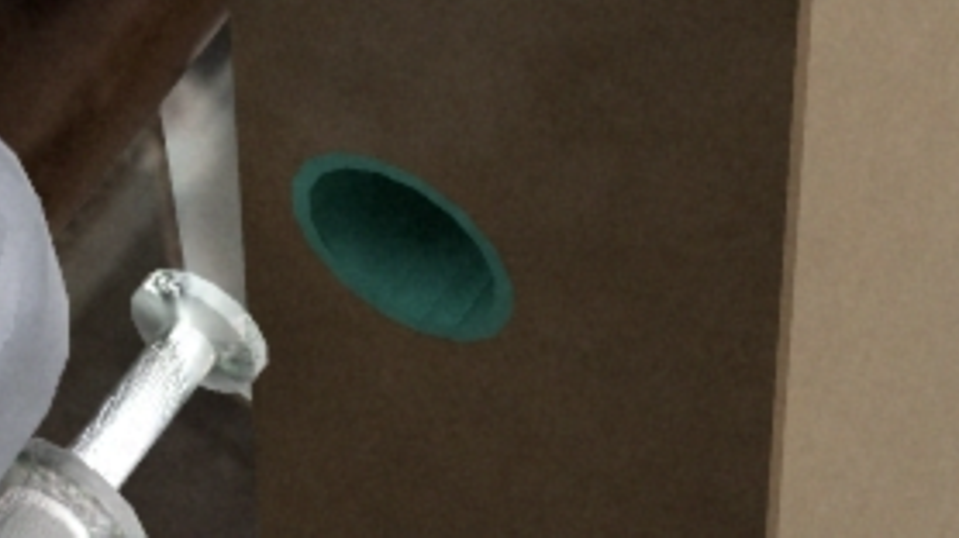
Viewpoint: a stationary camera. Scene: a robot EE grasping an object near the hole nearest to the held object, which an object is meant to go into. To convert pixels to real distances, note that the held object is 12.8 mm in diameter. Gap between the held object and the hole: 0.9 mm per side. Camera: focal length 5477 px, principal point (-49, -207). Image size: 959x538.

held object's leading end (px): (204, 323)
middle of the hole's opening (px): (401, 247)
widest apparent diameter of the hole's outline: 218 px
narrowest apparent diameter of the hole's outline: 110 px
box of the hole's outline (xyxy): [309, 169, 494, 325]
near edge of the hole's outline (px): (436, 202)
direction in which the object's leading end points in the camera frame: [0.56, -0.64, 0.53]
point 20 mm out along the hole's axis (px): (245, 456)
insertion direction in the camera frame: [0.56, -0.65, 0.52]
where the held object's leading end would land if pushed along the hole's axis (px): (303, 193)
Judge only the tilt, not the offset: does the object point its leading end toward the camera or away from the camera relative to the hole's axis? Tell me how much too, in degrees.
away, 1°
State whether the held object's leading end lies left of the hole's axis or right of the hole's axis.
left
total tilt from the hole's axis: 1°
